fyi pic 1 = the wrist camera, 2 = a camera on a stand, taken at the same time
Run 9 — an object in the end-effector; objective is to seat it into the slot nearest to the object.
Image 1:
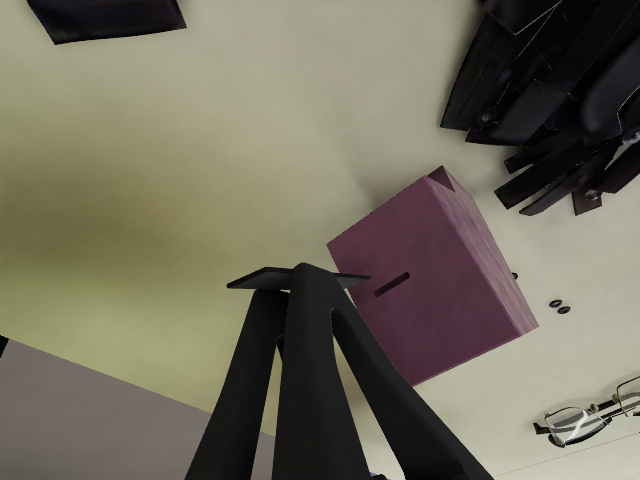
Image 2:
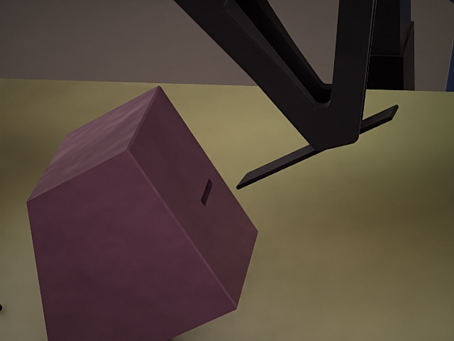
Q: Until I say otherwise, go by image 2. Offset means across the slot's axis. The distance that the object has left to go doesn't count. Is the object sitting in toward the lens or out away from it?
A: out

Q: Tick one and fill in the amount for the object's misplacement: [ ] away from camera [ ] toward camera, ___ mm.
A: Away from camera, 10.9 mm

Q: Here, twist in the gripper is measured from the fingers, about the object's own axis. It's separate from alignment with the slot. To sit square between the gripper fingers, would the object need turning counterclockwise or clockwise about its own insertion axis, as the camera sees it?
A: Counterclockwise

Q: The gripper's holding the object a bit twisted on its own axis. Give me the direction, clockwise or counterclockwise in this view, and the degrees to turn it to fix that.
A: Counterclockwise, 6.4°

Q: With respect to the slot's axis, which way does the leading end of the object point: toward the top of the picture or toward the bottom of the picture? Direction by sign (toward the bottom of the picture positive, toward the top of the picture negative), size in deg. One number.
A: -1.4

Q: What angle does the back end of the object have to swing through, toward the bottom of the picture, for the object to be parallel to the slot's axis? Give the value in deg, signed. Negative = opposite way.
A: -1.4

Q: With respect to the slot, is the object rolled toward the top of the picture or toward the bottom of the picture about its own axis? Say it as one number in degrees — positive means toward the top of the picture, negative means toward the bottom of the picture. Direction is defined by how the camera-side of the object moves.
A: 10.8

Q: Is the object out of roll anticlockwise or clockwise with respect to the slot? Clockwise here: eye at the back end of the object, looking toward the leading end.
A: Clockwise
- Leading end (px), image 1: [354, 283]
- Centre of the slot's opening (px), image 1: [391, 284]
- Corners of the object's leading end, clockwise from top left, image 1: [337, 288], [370, 275], [372, 279], [338, 291]
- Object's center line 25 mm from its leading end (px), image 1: [316, 281]
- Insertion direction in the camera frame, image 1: [0.55, 0.08, 0.83]
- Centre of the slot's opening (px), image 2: [206, 192]
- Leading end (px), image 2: [241, 181]
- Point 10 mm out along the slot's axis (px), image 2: [232, 179]
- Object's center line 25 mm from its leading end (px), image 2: [306, 152]
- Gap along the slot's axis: 8.6 mm
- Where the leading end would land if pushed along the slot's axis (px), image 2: [220, 192]
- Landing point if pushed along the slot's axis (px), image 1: [364, 283]

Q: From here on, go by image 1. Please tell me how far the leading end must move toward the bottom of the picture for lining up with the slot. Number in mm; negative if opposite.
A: 0.4

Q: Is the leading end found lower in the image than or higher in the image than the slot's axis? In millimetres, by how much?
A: 0.4 mm higher
